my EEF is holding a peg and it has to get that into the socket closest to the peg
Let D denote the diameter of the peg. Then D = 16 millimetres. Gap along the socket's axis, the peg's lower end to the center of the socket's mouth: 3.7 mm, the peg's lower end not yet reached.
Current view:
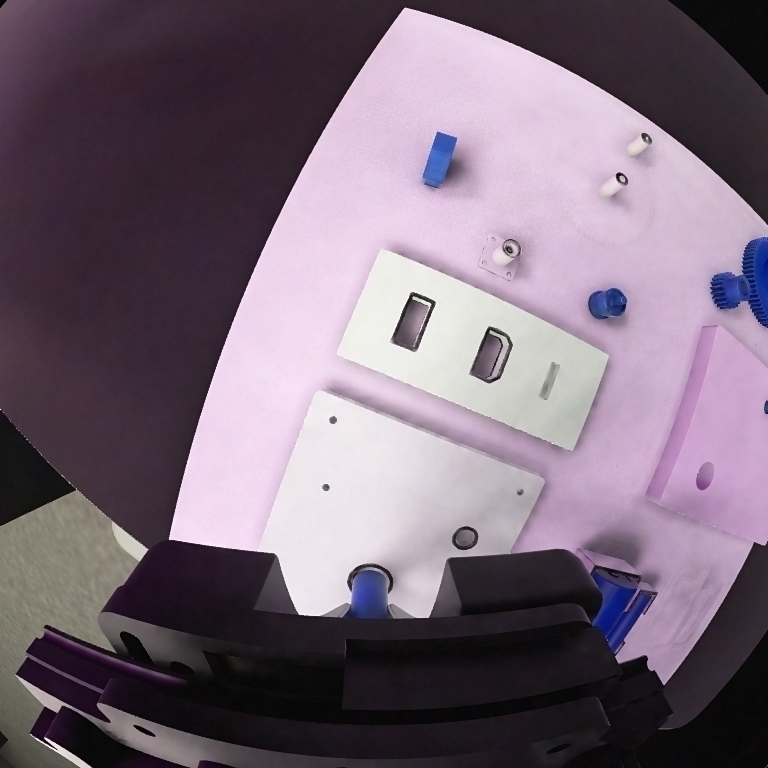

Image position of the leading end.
(370, 583)

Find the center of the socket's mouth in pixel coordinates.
(370, 583)

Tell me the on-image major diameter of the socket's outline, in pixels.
38

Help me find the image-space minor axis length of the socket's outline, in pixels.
30

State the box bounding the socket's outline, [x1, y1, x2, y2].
[351, 567, 389, 597]

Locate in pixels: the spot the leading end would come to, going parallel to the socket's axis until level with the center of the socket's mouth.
(370, 579)

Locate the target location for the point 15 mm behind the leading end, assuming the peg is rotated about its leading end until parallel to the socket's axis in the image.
(369, 601)

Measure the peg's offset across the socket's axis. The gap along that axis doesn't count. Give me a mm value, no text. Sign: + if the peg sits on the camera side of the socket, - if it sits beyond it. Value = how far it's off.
2

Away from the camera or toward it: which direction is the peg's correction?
Away from the camera.

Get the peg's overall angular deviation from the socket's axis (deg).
0
